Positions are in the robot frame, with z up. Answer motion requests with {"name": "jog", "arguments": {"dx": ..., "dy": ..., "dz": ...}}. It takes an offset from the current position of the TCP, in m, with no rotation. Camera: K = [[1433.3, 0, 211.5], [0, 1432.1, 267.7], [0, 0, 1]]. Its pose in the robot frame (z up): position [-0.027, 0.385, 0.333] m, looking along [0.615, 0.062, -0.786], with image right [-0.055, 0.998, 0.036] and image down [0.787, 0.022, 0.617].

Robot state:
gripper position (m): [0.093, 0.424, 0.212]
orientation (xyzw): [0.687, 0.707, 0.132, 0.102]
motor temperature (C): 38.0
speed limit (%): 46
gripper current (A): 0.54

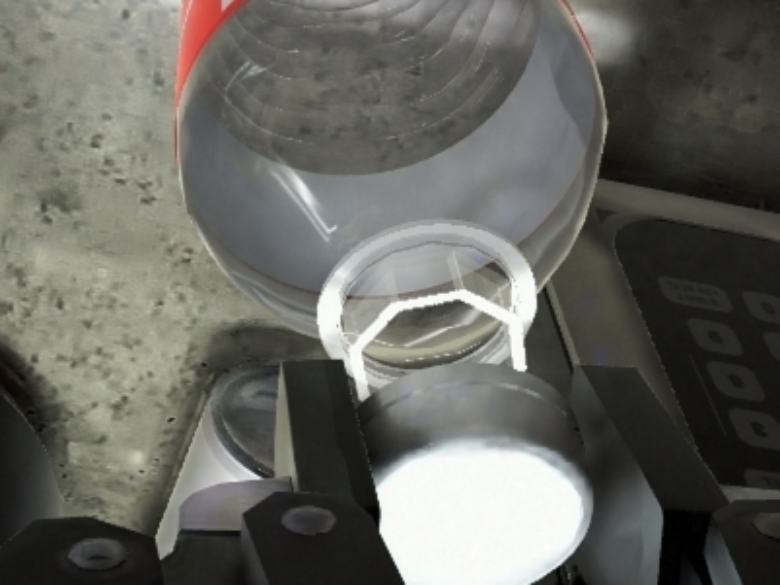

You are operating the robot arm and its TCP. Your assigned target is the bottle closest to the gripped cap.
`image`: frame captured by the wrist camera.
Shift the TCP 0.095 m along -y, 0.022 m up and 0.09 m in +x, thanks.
{"name": "jog", "arguments": {"dx": 0.090, "dy": -0.095, "dz": 0.022}}
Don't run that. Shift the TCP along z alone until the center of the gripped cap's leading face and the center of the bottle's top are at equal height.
{"name": "jog", "arguments": {"dx": 0.000, "dy": 0.000, "dz": -0.018}}
